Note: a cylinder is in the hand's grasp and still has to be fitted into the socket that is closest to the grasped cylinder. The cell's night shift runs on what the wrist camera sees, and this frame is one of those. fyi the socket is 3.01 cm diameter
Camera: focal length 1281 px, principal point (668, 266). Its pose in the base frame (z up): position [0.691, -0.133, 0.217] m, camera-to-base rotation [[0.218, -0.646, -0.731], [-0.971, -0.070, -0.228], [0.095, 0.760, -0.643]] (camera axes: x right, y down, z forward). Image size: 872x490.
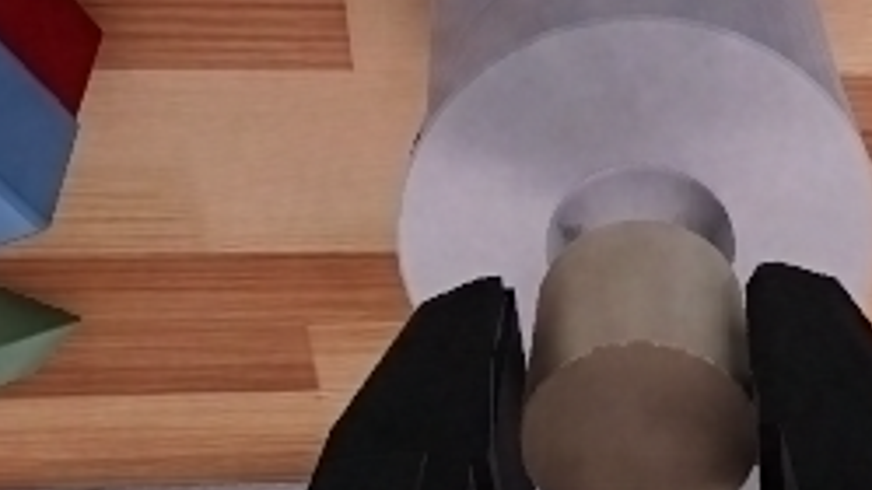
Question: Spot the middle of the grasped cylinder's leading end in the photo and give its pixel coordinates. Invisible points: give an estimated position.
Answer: (640, 309)

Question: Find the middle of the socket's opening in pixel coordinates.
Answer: (640, 250)

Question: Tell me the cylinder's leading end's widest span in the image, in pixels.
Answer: 206

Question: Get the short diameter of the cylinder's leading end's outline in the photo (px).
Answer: 175

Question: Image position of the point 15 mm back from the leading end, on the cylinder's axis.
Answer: (640, 372)

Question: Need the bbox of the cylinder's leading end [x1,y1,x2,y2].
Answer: [538, 218, 743, 393]

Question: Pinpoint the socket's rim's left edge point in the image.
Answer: (545, 251)

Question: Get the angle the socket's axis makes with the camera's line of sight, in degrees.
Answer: 29

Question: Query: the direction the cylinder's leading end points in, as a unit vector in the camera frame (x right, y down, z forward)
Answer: [-0.02, -0.49, 0.87]

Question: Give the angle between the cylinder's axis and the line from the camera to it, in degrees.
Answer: 31

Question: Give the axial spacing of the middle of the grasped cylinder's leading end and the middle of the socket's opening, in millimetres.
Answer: 30.7

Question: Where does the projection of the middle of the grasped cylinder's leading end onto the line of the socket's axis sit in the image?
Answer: (641, 359)

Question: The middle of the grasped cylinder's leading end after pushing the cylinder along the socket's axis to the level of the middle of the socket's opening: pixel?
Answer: (639, 204)

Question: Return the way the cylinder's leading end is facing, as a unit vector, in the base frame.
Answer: [-0.32, -0.15, -0.93]

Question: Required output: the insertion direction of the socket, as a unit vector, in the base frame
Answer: [-0.32, -0.14, -0.94]

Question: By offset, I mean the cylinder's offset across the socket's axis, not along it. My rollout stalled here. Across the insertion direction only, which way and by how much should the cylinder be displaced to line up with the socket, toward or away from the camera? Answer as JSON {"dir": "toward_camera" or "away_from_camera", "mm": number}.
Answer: {"dir": "away_from_camera", "mm": 8.0}

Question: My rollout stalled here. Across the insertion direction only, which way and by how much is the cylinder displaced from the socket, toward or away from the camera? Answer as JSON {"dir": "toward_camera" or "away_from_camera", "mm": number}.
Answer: {"dir": "toward_camera", "mm": 8.0}

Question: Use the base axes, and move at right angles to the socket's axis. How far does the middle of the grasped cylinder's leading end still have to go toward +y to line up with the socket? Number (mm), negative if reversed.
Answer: -1.5

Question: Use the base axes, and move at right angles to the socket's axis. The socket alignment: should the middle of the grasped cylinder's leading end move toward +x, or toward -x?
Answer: -x
